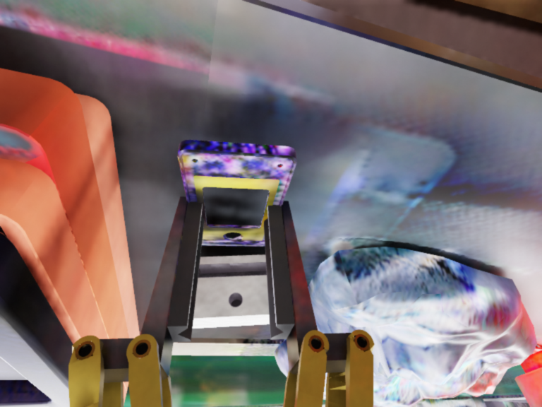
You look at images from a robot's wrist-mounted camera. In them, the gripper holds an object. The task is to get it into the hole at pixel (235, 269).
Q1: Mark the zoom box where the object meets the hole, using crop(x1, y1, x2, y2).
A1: crop(140, 130, 350, 340)
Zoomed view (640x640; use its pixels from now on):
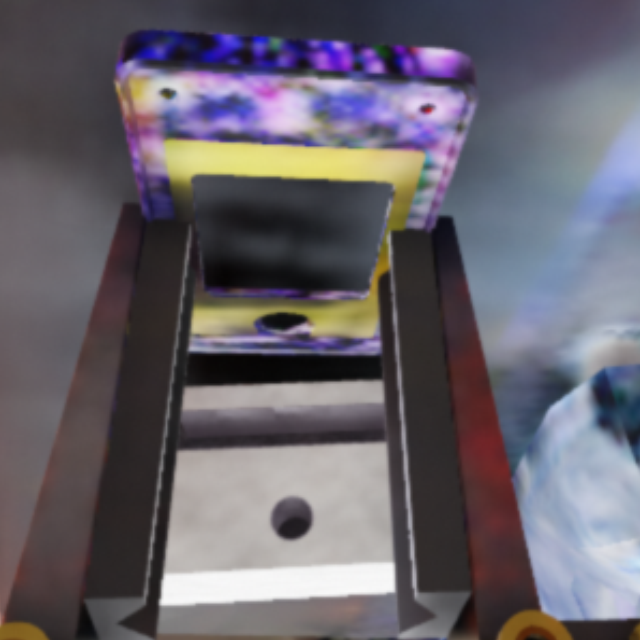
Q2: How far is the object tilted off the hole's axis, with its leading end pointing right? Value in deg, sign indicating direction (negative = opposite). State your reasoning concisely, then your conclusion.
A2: Leading end at [283, 342]
50 mm back along its center line: [289, 241]
If it were straight, that would be at [270, 236]
The difference has a component of 18.3 px right
At about 5.24 px/mm, that's 18.3 / 5.24 = 3.5 mm
Its back end leans asin(3.5 / 50) = 4° that way, so its leading end points left
Final answer: -4
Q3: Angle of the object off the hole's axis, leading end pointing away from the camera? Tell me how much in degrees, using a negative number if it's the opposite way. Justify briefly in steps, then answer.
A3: Leading end at [283, 342]
50 mm back along its center line: [289, 241]
If it were straight, that would be at [270, 236]
The difference has a component of 6.6 px closer to the camera
At about 4.48 px/mm, that's 6.6 / 4.48 = 1.5 mm
Its back end leans asin(1.5 / 50) = 2° that way, so its leading end points farther from the camera
Final answer: 2
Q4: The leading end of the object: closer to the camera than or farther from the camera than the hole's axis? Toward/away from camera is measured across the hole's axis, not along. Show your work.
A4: Leading end at [283, 342], hole at [292, 426]
Gap along the axis ≈ 1.7 mm
Pushed straight in, it lands at [283, 345]
Its miss has a component of 81.1 px farther from the camera
Scale that way ≈ 3.99 px/mm
Offset = 81.1 / 3.99 = 20.3 mm
Final answer: farther
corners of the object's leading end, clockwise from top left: [180, 327], [383, 332], [384, 356], [177, 353]
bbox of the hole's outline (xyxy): [170, 403, 410, 450]
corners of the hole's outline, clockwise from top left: [173, 412], [407, 403], [410, 440], [170, 450]
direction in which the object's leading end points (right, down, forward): [-0.14, 0.50, 0.85]
